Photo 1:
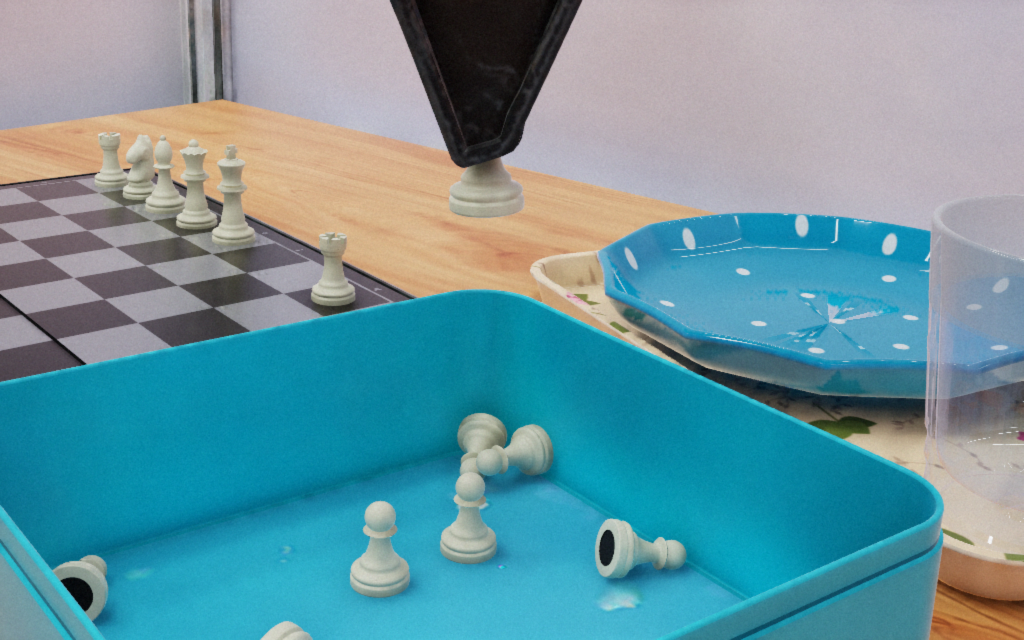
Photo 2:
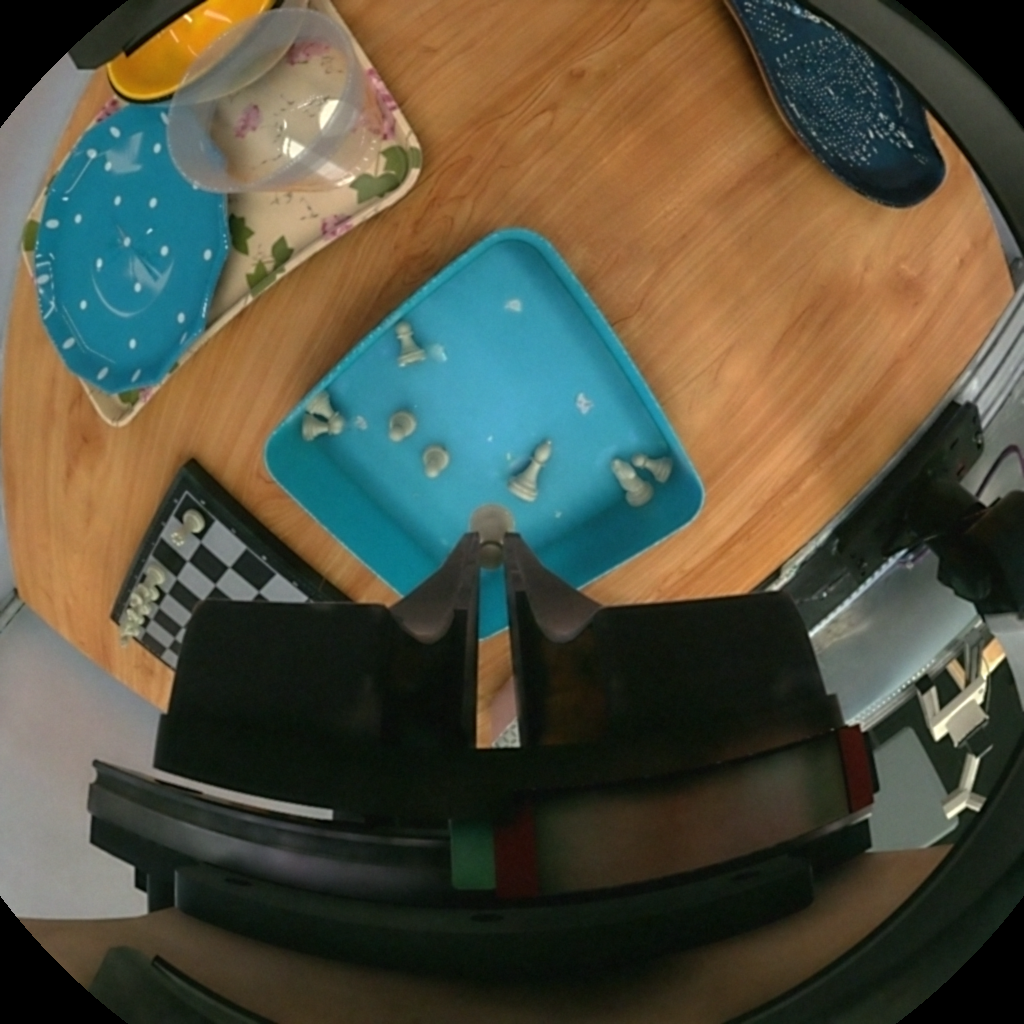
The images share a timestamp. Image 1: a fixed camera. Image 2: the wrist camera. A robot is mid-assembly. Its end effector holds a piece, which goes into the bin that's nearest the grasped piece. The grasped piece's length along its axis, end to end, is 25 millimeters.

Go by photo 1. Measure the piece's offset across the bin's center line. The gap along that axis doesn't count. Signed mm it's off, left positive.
-13.8 mm

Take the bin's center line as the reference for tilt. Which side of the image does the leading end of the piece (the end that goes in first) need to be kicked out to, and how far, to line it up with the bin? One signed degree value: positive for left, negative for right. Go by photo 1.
3°

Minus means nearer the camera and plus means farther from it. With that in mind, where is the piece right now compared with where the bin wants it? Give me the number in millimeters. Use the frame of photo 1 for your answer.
-4.6 mm

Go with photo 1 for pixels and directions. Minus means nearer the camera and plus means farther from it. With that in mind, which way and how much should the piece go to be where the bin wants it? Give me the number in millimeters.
+4.6 mm

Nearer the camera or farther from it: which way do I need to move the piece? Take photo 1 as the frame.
Farther from it.
